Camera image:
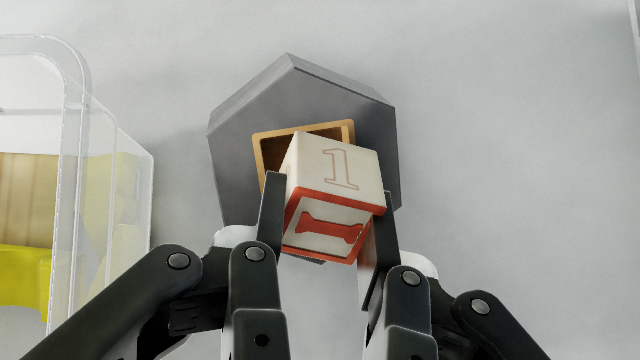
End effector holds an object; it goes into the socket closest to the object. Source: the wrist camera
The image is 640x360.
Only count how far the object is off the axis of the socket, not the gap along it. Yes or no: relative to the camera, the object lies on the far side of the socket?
No

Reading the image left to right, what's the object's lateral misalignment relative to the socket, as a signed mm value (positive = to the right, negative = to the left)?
+5 mm

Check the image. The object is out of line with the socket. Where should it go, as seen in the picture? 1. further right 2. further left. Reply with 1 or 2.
2

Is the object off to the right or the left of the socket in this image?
The right

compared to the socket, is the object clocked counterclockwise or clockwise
clockwise

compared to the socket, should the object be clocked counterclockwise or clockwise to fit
counterclockwise

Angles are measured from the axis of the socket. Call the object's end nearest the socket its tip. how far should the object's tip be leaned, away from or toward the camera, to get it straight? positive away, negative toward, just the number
+18°

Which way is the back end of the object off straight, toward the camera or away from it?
Away from the camera, by 18°.

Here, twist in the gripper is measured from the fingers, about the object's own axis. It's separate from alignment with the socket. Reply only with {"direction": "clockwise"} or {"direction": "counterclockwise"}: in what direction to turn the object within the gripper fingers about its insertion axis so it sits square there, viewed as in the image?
{"direction": "counterclockwise"}

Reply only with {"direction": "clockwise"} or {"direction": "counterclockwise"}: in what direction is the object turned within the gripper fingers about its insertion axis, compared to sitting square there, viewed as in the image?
{"direction": "clockwise"}

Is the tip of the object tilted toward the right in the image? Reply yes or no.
yes
